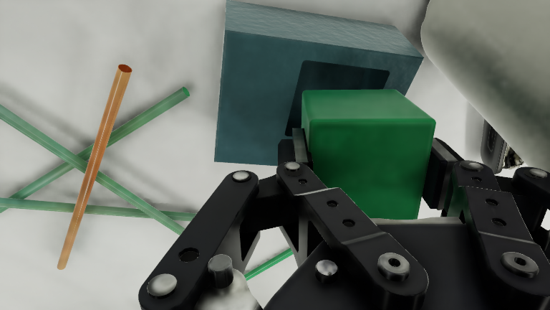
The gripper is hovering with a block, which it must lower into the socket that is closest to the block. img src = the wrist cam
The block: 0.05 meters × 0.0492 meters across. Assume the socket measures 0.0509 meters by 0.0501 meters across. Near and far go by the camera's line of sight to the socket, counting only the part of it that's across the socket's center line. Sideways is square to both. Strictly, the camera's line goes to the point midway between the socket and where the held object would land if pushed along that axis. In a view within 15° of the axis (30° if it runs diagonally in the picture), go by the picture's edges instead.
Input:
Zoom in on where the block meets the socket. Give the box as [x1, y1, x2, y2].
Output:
[200, 10, 490, 300]
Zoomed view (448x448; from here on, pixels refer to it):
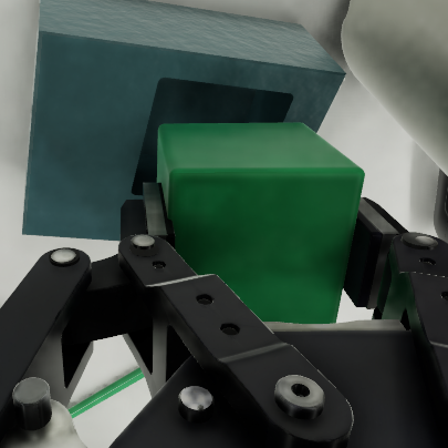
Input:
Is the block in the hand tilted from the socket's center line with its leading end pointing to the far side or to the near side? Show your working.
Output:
If it were straight, the block would be seen about 42° from end-on
It's seen about 24° from end-on
Its tail end leans 42 - 24 = 18° to the near side, so its leading end points to the far side
So: Far side
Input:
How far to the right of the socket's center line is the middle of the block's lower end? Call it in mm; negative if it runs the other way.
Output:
0.1
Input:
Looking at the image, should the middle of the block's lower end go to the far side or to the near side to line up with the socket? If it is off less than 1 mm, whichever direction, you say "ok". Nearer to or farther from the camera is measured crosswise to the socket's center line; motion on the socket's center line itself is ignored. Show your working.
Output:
Leading end at (225, 191), socket at (207, 147)
Gap along the axis ≈ 20.6 mm
Pushed straight in, it lands at (212, 158)
Its miss has a component of 11.9 px to the far side
Scale that way ≈ 2.1 px/mm
Offset = 11.9 / 2.1 = 5.7 mm
So: Near side
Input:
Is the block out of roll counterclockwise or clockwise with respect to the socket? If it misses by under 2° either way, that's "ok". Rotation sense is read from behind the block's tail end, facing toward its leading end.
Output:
Counterclockwise
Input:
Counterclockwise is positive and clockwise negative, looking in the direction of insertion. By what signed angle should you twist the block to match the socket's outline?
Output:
-10°
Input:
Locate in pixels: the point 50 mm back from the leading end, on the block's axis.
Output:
(258, 259)
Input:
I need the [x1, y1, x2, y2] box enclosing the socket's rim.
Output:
[130, 76, 295, 204]
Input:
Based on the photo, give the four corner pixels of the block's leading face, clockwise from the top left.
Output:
(158, 122), (304, 121), (286, 253), (155, 254)
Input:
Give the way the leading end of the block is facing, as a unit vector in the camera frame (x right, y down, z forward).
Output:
[0.01, -0.42, 0.91]
